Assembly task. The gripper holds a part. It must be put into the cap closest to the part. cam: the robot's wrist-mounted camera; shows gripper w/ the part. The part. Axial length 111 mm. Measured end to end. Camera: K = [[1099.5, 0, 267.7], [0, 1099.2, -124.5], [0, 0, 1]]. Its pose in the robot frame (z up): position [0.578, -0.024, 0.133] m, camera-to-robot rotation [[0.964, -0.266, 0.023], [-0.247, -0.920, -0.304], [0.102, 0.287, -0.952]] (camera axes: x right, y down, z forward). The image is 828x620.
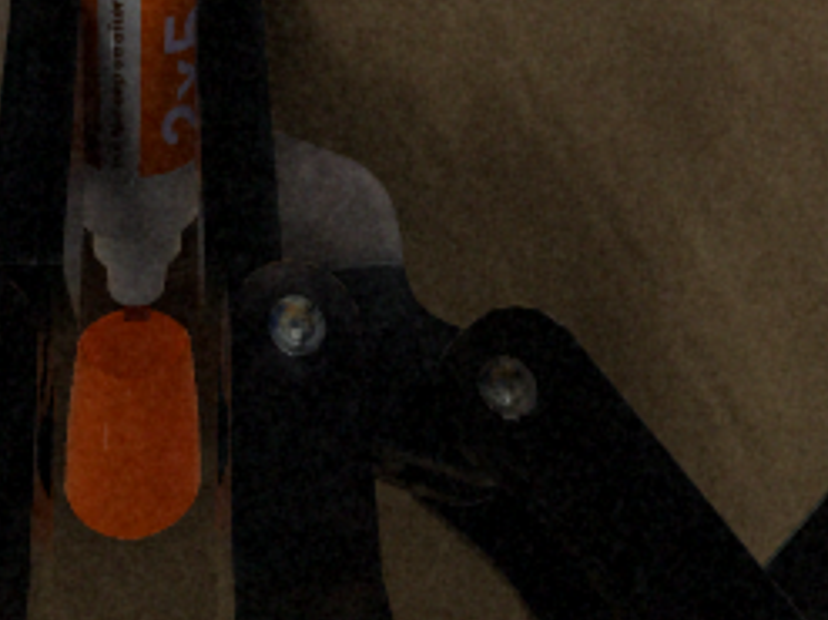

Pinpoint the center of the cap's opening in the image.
(134, 344)
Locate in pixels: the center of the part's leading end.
(136, 316)
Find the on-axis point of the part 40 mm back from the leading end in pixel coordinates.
(139, 57)
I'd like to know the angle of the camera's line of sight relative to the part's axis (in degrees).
47°
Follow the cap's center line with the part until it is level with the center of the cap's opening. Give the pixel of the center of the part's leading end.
(135, 333)
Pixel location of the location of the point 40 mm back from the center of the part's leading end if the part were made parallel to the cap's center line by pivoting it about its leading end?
(140, 44)
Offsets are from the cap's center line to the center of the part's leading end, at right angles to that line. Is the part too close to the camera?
No.
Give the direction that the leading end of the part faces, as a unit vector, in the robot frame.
[-0.29, -0.95, -0.09]
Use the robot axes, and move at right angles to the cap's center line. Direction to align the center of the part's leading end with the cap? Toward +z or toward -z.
+z
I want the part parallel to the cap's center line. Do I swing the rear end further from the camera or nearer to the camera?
Further
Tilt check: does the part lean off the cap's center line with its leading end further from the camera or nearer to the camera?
Further
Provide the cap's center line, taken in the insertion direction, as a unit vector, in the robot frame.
[-0.29, -0.96, 0.00]
